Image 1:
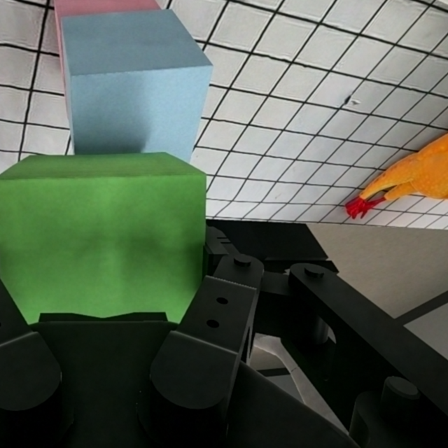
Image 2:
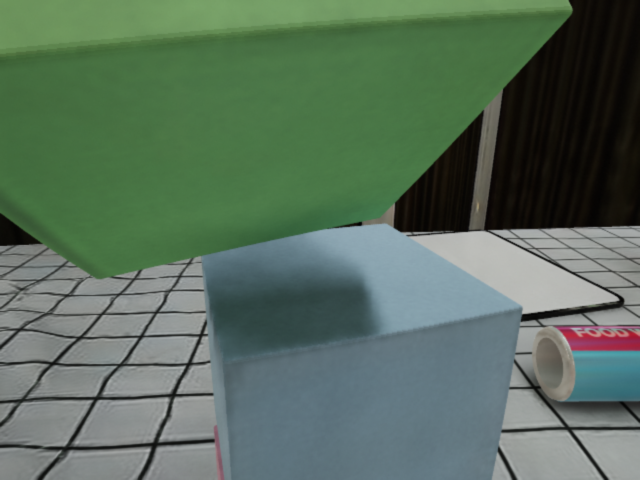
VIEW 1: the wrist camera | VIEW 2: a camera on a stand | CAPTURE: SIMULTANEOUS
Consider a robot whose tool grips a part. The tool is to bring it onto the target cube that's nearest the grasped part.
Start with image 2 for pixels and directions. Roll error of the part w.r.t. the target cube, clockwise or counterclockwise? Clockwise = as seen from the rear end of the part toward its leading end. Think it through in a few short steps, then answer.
Across its leading end, its midline runs from [25, 234] to [442, 159]
Matched to the target cube, that would run from [21, 231] to [439, 162]
So it's rolled about 2° clockwise
Final answer: Clockwise
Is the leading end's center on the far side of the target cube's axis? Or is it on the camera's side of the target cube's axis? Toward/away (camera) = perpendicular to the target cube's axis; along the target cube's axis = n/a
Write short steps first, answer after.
Image 2: leading end at [261, 191], target cube at [333, 267]
Image 1: leading end at [98, 217], target cube at [137, 130]
Let g be the gap along the axis, d the offset away from image 2's camera, and s the offset to the right in image 2
s ≈ -15.4 mm
In image 2 it looks 12.8 mm out along the axis: 0.92 g + 0.39 d + 0.03 s = 12.8
In image 1 it looks 37.2 mm out along the axis: 0.66 g - 0.61 d + 0.44 s = 37.2
Solving: g = 30.8 mm, d = -38.7 mm
Final answer: Camera's side
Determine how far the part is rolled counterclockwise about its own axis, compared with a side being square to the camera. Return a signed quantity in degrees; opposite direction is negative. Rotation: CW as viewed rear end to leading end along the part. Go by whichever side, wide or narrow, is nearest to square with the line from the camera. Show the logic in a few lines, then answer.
Across its leading end, its midline runs from [25, 234] to [442, 159]
Square to the camera, that would run from [46, 245] to [456, 143]
So it's rolled about 10° counterclockwise
Final answer: 10
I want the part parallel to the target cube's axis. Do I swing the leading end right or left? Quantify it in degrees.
15° left
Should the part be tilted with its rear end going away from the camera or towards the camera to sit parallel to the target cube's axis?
Towards
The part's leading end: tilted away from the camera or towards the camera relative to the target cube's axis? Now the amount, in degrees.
34° towards
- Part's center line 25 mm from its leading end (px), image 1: [99, 232]
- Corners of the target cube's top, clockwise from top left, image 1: [68, 77], [215, 65], [189, 169], [76, 182]
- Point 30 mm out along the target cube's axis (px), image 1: [151, 169]
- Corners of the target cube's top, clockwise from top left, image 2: [196, 240], [386, 221], [529, 306], [220, 364]
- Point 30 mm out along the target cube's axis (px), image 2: [335, 161]
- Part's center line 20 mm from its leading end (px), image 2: [235, 94]
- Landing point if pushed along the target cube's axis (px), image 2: [267, 344]
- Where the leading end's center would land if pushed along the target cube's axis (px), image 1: [91, 176]
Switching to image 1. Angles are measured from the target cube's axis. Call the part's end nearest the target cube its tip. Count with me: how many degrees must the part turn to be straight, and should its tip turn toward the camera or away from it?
37 degrees, toward the camera.
